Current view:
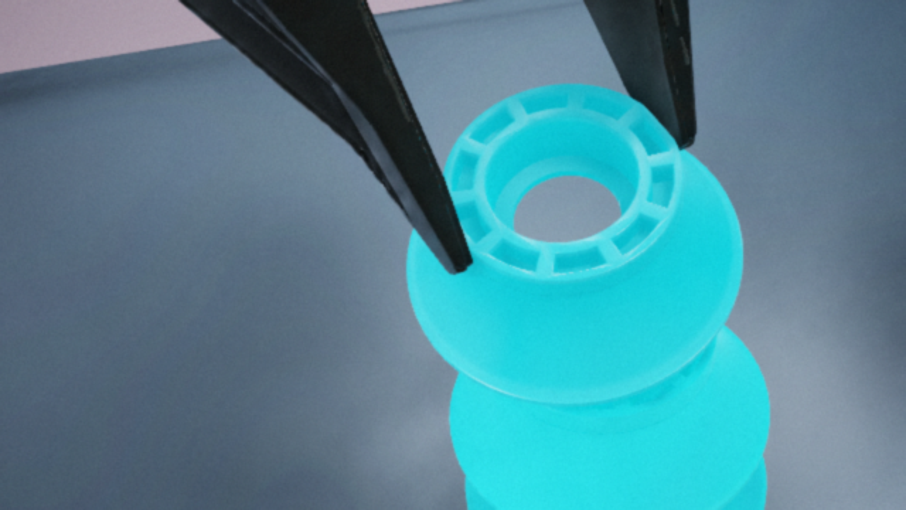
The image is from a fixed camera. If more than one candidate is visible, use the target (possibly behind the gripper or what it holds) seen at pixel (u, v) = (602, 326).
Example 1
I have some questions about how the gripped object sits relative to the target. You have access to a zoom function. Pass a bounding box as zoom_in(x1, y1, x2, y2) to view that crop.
zoom_in(330, 60, 780, 510)
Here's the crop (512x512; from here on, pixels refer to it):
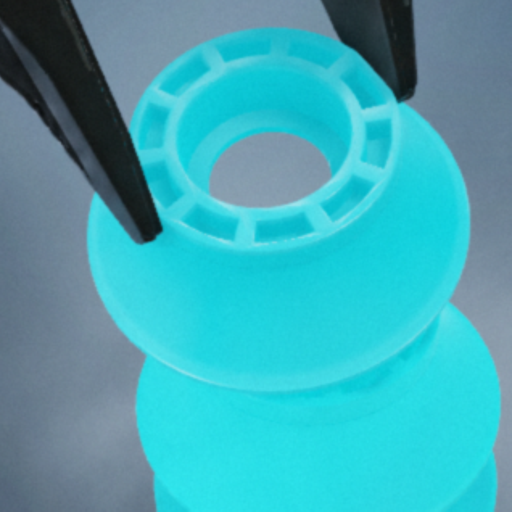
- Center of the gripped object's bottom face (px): (276, 224)
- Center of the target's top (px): (309, 302)
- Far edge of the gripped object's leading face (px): (265, 74)
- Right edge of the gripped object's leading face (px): (468, 207)
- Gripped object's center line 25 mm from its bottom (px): (263, 136)
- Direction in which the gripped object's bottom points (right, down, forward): [0.14, 0.54, 0.83]
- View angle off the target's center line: 41 degrees
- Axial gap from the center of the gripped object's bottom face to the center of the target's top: 7 mm
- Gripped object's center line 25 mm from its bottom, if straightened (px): (267, 113)
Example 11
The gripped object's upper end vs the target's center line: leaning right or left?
Left
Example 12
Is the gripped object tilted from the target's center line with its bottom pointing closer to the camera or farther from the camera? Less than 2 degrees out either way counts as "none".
Farther
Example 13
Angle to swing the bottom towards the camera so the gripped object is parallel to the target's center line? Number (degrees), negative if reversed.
+10
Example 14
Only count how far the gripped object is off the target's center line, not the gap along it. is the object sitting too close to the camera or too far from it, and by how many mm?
too far from the camera, 11 mm
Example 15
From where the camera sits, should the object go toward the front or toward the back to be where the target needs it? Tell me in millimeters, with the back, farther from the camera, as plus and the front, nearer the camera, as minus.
-11 mm
